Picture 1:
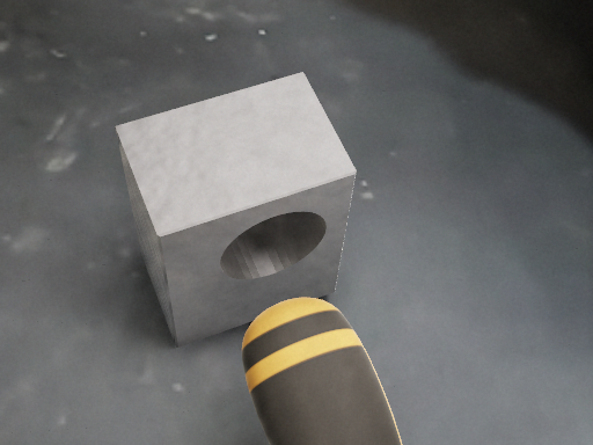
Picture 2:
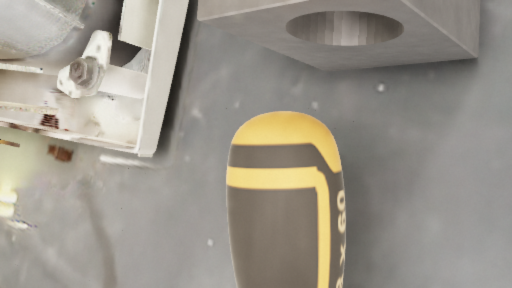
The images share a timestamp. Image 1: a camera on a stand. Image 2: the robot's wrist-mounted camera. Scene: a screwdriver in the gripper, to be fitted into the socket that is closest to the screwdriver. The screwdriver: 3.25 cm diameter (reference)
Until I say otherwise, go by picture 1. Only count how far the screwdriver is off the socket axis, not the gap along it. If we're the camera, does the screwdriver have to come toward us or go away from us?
away from us
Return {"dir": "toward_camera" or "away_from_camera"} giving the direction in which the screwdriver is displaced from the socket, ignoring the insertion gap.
{"dir": "toward_camera"}
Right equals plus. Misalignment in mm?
-5.1 mm
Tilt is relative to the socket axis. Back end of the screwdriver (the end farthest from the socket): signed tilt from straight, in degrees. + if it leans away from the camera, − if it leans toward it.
9°
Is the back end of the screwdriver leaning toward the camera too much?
No
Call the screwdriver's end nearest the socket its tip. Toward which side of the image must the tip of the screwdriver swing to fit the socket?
Left
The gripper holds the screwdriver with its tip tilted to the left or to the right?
The tip is tilted to the right.
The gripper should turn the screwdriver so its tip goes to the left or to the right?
So the tip goes to the left.
